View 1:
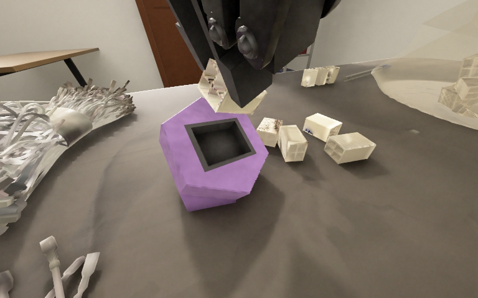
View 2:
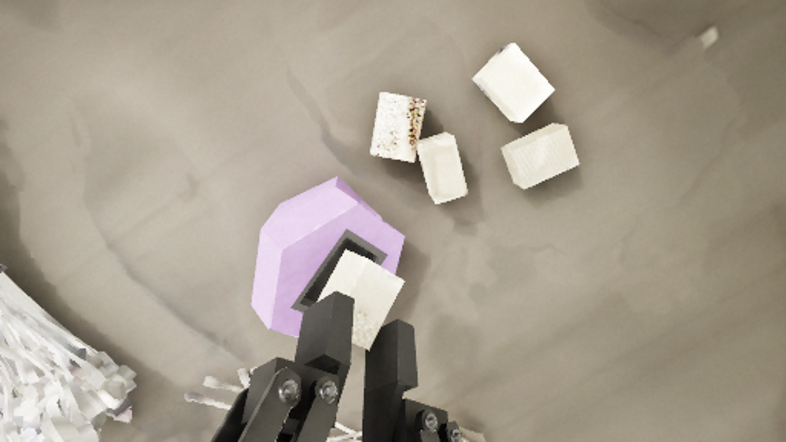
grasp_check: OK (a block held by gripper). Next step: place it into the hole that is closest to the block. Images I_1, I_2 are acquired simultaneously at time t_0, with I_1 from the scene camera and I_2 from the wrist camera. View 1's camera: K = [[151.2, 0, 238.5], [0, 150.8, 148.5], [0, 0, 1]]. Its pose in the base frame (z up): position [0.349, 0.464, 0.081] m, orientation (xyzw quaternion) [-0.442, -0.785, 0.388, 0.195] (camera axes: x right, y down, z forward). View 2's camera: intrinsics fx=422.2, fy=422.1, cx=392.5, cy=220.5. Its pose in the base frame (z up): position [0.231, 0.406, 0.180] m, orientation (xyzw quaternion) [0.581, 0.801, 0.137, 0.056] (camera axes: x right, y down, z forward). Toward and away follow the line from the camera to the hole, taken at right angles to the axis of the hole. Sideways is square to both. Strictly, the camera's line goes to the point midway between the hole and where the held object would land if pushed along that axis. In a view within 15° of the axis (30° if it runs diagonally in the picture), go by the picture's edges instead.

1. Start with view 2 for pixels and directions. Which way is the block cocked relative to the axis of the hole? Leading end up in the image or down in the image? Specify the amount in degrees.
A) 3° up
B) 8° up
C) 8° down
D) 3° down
C
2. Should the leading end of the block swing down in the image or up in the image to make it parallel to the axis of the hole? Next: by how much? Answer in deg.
up, 8°
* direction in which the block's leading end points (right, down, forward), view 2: [-0.59, -0.15, 0.79]
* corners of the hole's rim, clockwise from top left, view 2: (345, 237), (381, 258), (339, 318), (299, 303)
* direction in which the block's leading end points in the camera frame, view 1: [-0.50, 0.64, 0.58]
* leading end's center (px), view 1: (226, 102)
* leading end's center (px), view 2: (346, 292)
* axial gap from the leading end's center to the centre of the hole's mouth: 16.8 mm
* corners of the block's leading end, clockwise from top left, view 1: (197, 87), (234, 94), (251, 115), (215, 112)
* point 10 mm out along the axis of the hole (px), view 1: (231, 130)
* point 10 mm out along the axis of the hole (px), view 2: (356, 293)
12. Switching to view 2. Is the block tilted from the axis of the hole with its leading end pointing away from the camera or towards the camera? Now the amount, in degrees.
away, 13°
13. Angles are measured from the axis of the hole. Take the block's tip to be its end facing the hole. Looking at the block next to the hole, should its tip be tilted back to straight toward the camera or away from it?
Its tip should be tilted back toward the camera.
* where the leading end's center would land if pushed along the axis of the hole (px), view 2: (321, 268)
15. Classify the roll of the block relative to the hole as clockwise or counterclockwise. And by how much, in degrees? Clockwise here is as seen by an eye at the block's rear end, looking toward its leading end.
0°
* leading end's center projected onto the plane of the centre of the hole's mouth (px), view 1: (214, 122)
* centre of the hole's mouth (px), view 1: (223, 140)
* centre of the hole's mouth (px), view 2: (342, 279)
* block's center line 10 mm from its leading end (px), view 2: (362, 301)
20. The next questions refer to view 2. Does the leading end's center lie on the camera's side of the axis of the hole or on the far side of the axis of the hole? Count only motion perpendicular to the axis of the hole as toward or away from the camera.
camera's side
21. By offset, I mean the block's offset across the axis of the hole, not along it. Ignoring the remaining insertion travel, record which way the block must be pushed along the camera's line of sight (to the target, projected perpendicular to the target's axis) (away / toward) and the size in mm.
Away, 11.9 mm
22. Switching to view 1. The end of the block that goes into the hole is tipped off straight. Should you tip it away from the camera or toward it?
away
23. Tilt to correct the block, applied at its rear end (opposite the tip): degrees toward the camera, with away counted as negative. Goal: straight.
15°
